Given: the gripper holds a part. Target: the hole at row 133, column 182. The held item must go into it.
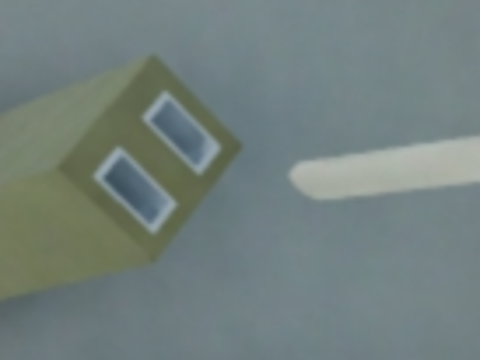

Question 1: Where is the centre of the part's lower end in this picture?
(298,183)
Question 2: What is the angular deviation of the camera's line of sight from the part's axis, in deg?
32.4 degrees
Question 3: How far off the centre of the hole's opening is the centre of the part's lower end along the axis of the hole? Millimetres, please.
8.6 mm
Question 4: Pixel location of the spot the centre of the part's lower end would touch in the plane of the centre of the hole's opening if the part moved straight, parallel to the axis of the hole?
(260,193)
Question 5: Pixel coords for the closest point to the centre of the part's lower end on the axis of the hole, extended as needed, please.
(220,120)
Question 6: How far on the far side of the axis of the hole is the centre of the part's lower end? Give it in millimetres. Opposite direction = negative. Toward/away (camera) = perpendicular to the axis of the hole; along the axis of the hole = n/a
+8.8
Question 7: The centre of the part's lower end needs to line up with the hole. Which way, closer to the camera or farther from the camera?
Closer
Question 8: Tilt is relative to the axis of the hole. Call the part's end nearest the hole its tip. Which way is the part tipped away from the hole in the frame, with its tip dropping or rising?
rising
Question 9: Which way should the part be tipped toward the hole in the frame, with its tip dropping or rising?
dropping
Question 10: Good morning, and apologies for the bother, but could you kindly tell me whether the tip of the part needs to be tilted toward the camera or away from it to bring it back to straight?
Toward
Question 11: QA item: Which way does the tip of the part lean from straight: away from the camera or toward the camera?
The tip leans 6.5° away from the camera.
